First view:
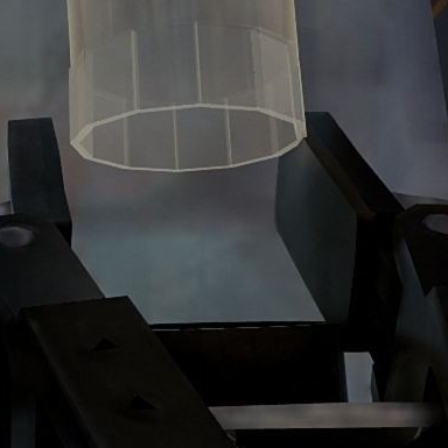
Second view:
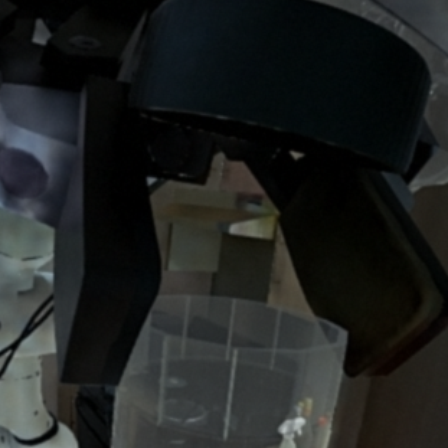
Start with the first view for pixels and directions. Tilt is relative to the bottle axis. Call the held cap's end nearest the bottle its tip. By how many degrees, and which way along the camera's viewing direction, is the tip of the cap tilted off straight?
8° toward the camera
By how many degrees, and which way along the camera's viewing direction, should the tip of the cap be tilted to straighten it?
8° away from the camera
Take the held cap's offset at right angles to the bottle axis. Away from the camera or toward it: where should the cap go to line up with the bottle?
Toward it
